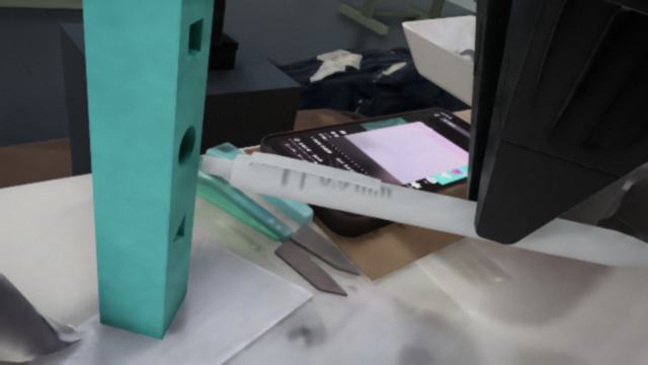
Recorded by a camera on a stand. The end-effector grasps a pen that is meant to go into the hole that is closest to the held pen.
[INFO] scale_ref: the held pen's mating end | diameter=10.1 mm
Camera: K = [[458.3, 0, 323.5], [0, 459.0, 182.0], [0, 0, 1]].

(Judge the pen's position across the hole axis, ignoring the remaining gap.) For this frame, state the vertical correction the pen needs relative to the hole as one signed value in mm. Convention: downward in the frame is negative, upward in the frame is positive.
+3 mm
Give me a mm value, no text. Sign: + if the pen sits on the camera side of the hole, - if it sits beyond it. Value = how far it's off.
-7
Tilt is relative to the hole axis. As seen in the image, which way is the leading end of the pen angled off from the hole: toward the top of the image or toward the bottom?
bottom
